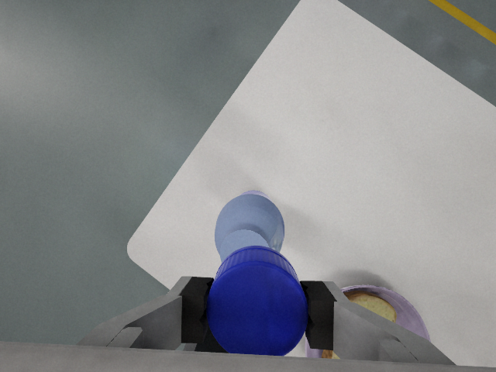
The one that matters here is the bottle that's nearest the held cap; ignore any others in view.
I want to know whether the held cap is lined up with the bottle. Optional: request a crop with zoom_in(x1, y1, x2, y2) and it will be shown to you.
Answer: zoom_in(190, 200, 360, 370)
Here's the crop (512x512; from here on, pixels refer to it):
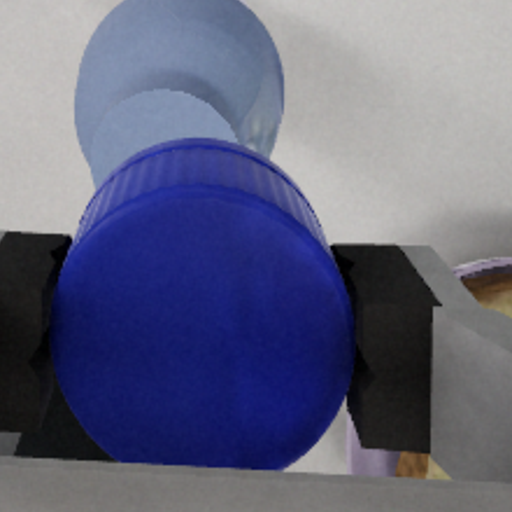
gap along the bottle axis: 32.6 mm
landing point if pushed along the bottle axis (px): (200, 177)
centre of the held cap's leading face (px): (199, 262)
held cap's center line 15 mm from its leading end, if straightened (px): (198, 327)

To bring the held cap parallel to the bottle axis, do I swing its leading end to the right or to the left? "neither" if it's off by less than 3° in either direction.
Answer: neither
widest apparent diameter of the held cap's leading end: 256 px
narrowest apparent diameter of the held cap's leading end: 246 px
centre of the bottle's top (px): (165, 166)

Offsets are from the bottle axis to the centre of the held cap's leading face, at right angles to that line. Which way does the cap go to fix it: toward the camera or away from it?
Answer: Toward the camera, 1.5 mm.

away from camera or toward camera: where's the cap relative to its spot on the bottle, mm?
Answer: away from camera, 1.5 mm
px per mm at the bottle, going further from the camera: 4.5
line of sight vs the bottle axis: 22.1°
